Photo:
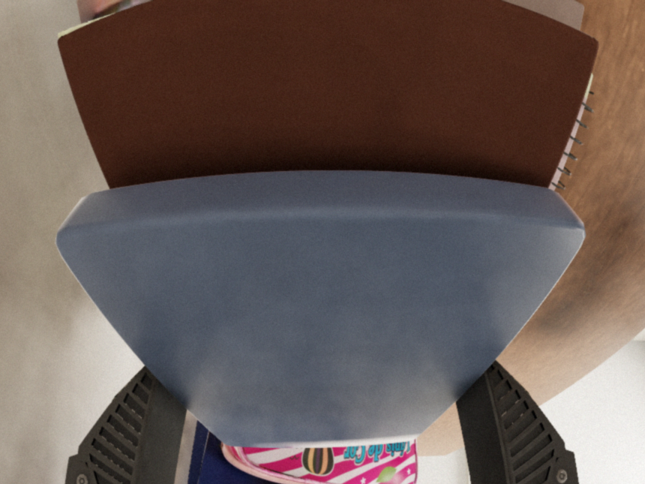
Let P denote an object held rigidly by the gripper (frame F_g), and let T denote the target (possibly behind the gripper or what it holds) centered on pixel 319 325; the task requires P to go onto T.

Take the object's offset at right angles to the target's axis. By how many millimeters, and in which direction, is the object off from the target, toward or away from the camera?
10.4 mm away from the camera

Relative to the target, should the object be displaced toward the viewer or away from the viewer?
Toward the viewer

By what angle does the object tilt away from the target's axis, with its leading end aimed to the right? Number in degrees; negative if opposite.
-6

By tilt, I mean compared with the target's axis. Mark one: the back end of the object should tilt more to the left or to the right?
left

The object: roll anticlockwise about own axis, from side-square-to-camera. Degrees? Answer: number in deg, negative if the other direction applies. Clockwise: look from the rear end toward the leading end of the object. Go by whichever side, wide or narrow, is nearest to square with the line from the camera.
-2

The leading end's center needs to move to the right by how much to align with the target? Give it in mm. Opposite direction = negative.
-2.1

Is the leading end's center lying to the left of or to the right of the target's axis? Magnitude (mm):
2.1 mm right

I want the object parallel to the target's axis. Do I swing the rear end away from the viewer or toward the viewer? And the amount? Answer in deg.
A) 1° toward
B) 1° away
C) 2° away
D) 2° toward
C

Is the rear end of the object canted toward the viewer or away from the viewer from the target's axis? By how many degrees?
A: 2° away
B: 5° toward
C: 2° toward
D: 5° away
C

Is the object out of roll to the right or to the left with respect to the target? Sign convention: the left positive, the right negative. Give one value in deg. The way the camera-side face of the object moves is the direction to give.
-1

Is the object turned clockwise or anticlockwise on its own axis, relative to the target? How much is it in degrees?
1° clockwise
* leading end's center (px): [322, 367]
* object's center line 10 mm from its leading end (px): [323, 393]
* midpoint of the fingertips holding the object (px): [321, 318]
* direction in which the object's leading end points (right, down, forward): [-0.02, -0.76, 0.65]
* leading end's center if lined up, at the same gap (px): [316, 353]
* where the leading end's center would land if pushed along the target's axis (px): [324, 340]
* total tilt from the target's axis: 6°
